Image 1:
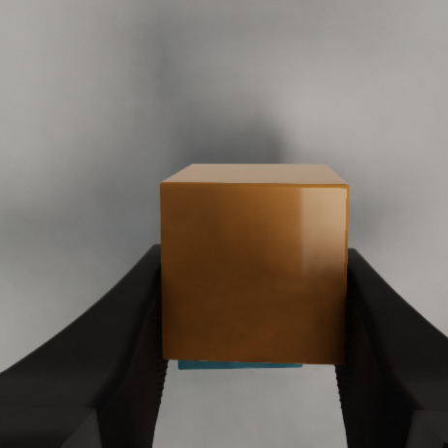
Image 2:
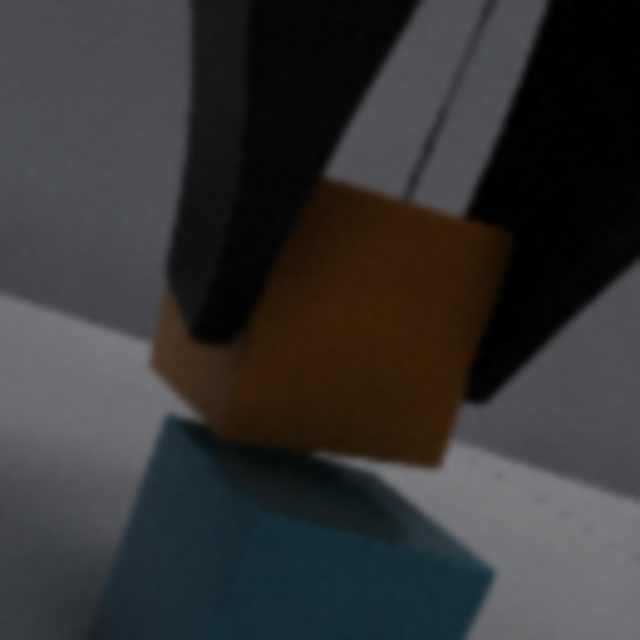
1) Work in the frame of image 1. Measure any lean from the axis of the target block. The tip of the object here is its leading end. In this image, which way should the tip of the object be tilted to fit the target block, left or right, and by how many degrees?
Left, 7.4 degrees
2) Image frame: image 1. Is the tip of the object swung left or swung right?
It's swung right.
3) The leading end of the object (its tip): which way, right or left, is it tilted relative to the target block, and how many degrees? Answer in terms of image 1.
Right, 7.4°
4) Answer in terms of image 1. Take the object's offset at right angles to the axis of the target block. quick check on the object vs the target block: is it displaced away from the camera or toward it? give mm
toward the camera, 24.6 mm
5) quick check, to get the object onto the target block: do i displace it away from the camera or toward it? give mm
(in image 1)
away from the camera, 24.6 mm
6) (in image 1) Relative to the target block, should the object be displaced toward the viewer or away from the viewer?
Away from the viewer
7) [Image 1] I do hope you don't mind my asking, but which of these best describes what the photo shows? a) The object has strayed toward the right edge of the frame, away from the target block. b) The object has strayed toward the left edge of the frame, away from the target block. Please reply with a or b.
a
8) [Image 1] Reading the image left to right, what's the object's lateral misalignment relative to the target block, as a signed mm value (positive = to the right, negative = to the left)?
+10.8 mm
